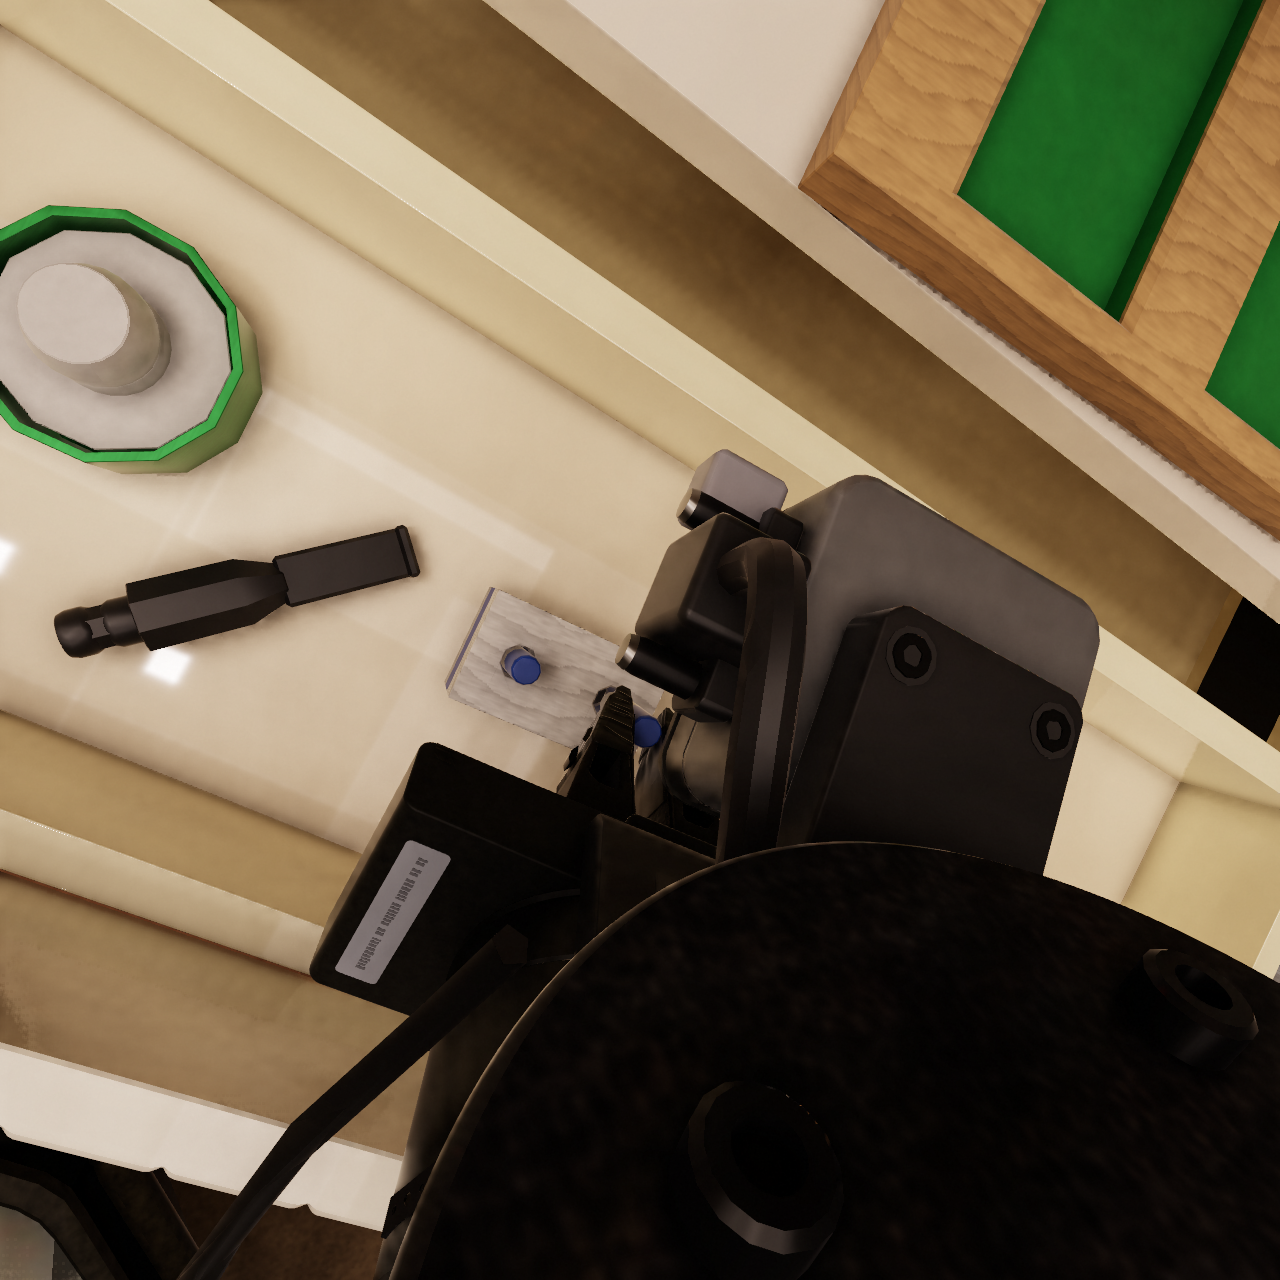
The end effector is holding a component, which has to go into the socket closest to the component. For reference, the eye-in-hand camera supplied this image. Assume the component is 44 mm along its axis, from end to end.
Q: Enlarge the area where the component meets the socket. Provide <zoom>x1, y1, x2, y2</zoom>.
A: <zoom>560, 660, 660, 760</zoom>
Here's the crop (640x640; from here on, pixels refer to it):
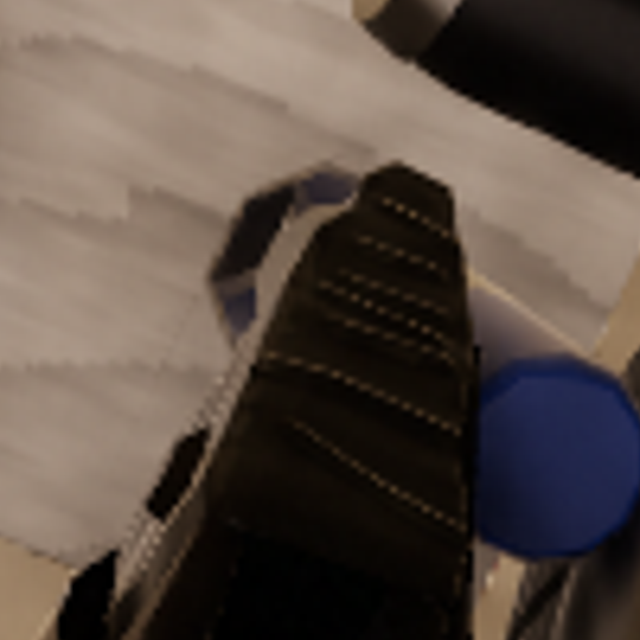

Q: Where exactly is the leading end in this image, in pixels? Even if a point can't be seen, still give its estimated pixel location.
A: [343, 290]

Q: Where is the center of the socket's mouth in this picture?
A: [319, 280]

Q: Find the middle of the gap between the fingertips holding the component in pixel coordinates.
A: [480, 390]

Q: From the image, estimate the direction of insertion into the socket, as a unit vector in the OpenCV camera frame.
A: [-0.28, -0.09, 0.95]

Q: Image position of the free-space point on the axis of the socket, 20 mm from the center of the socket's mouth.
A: [426, 355]

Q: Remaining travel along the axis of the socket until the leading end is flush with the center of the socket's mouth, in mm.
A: 2.9 mm

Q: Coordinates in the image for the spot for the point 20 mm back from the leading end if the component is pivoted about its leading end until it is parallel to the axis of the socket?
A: [452, 367]

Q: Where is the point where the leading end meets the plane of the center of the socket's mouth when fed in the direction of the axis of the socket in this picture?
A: [328, 279]

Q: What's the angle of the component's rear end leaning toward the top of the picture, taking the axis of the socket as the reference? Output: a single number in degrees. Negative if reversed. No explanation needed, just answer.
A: 1

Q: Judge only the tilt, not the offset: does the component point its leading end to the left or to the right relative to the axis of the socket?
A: Right
